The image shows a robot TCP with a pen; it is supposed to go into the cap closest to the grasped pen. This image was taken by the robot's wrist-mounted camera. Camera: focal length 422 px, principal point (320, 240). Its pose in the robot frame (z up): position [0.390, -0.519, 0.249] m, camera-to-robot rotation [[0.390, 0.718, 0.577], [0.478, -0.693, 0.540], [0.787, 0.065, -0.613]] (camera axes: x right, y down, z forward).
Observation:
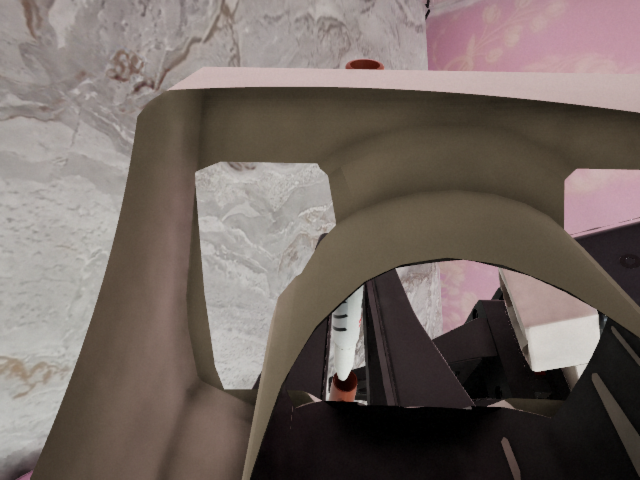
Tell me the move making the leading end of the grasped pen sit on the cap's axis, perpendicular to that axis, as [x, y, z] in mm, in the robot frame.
[0.4, 2.5, 0.4]
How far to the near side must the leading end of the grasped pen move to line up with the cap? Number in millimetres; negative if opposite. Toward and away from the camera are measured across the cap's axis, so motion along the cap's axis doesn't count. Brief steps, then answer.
Leading end at (342, 379), cap at (345, 380)
Gap along the axis ≈ 4.9 mm
Pushed straight in, it lands at (341, 384)
Its miss has a component of 4.9 px to the near side
Scale that way ≈ 2.21 px/mm
Offset = 4.9 / 2.21 = 2.2 mm
Answer: -2.2
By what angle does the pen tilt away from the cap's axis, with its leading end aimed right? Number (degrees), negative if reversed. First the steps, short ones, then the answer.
Leading end at (342, 379)
50 mm back along its center line: (347, 304)
If it were straight, that would be at (354, 317)
The difference has a component of 8.9 px left
At about 2.95 px/mm, that's 8.9 / 2.95 = 3.0 mm
Its rear end leans asin(3.0 / 50) = 3° that way, so its leading end points right
Answer: 3
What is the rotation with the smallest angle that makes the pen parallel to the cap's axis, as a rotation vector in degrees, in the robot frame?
[2, 5, 4]
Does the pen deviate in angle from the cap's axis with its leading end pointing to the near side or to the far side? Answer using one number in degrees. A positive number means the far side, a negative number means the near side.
-5
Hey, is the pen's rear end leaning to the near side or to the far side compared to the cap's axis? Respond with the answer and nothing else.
far side
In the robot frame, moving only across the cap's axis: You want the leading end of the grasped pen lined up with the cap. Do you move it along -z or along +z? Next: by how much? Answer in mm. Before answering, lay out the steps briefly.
Move right ≈ 1.2 mm, along [0.45, 0.27, 0.85]
Move to the far side ≈ 2.2 mm, along [-0.05, 0.96, -0.28]
z: 1.2 × 0.85 + 2.2 × -0.28 = 0.4 mm
Answer: +z, 0.4 mm
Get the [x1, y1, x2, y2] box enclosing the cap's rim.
[334, 370, 355, 390]
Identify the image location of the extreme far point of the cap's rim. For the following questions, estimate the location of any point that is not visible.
(347, 370)
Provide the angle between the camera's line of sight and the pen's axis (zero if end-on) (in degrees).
30 deg
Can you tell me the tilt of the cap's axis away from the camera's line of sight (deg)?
24 deg
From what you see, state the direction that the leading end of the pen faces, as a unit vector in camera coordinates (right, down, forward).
[0.00, 0.74, 0.67]
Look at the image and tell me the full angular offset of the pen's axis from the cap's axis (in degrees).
6 deg
